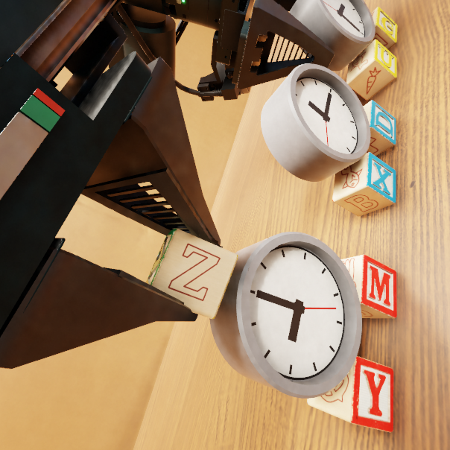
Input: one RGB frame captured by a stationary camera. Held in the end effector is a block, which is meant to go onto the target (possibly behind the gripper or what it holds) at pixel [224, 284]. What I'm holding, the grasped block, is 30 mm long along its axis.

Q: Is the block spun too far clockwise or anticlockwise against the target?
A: clockwise
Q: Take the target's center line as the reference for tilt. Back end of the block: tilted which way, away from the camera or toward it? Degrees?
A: Away from the camera, 3.1°
